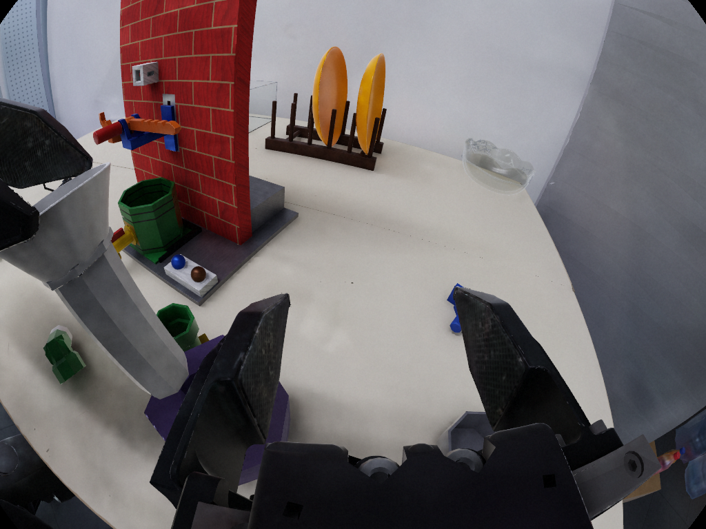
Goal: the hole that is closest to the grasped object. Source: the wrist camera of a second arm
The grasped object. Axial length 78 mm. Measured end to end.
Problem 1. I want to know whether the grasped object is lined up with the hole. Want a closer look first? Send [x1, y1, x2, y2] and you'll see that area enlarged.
[10, 150, 370, 510]
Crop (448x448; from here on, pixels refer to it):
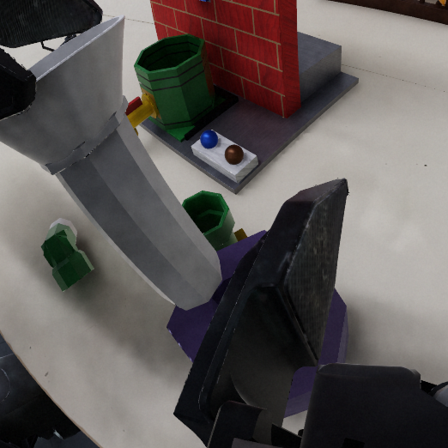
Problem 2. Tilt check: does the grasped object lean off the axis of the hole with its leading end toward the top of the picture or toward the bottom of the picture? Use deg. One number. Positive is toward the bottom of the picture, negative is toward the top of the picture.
-1
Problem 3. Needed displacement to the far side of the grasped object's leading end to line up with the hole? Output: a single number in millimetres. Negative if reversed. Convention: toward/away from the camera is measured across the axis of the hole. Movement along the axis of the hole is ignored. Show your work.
Leading end at [195, 281], hole at [236, 296]
Gap along the axis ≈ 27.8 mm
Pushed straight in, it lands at [238, 324]
Its miss has a component of 21.3 px to the near side
Scale that way ≈ 1.84 px/mm
Offset = 21.3 / 1.84 = 11.6 mm
Answer: 11.6
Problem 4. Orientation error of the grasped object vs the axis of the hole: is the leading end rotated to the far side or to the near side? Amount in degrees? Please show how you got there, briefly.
If it were straight, the grasped object would be seen about 53° from end-on
It's seen about 48° from end-on
Its back end leans 53 - 48 = 5° to the near side, so its leading end points to the far side
Answer: 5° to the far side
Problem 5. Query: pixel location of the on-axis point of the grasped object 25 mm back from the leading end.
[150, 230]
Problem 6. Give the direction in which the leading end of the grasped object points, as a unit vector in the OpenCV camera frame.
[0.10, 0.78, 0.61]
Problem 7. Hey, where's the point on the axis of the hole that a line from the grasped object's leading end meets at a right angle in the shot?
[197, 251]
